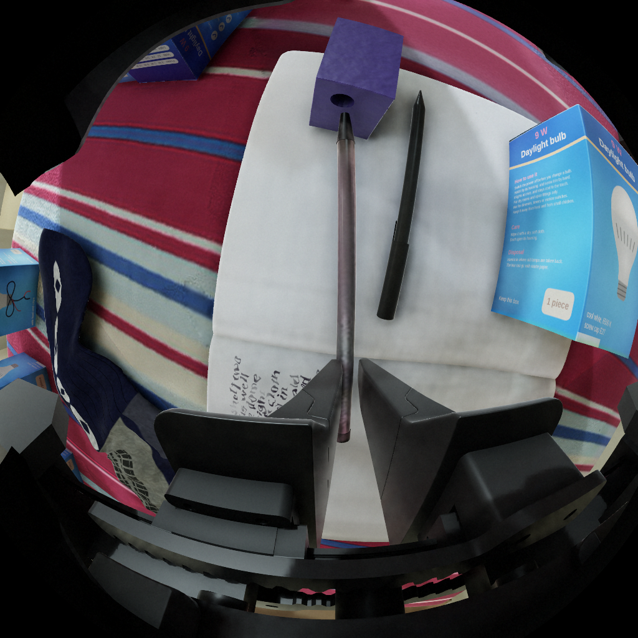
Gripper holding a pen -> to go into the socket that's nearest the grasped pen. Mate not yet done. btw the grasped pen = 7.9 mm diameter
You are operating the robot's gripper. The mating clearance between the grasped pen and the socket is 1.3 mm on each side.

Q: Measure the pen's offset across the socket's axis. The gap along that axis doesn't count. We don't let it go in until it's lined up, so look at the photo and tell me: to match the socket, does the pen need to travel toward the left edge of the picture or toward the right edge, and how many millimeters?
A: Toward the left edge, 2 mm
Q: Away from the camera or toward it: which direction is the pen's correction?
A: Toward the camera.
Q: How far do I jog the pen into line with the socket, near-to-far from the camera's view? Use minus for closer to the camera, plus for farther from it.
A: -5 mm
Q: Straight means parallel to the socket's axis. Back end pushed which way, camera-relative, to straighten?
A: Away from the camera.
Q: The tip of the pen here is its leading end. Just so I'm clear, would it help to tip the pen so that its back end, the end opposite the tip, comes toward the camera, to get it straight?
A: No
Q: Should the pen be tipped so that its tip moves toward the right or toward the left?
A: Its tip should move toward the right.
